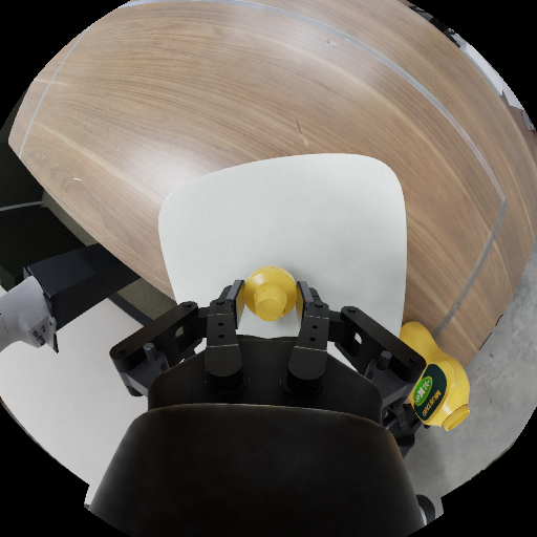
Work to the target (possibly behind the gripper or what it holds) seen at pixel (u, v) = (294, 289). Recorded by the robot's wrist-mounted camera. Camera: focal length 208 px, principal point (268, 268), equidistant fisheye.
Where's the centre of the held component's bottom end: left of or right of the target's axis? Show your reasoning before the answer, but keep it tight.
Leading end at (270, 290), target at (294, 289)
Gap along the axis ≈ 5.9 mm
Pushed straight in, it lands at (270, 287)
Its miss has a component of 23.4 px left
Scale that way ≈ 1.22 px/mm
Offset = 23.4 / 1.22 = 19.2 mm
Final answer: Left
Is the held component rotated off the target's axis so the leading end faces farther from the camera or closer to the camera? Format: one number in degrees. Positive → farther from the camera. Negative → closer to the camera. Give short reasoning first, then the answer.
If it were straight, the held component would be seen about 22° from end-on
It's seen about 24° from end-on
Its back end leans 24 - 22 = 2° farther from the camera, so its leading end points closer to the camera
Final answer: -2
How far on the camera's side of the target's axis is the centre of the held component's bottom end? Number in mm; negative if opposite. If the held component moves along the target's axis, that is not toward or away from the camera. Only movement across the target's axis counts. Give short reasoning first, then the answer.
Leading end at (270, 290), target at (294, 289)
Gap along the axis ≈ 5.9 mm
Pushed straight in, it lands at (270, 287)
Its miss has a component of 4.1 px closer to the camera
Scale that way ≈ 1.13 px/mm
Offset = 4.1 / 1.13 = 3.6 mm
Final answer: 3.6
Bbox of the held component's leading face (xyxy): [245, 265, 296, 312]
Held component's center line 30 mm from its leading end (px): (269, 308)
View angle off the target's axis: 22°
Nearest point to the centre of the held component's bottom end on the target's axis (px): (295, 292)
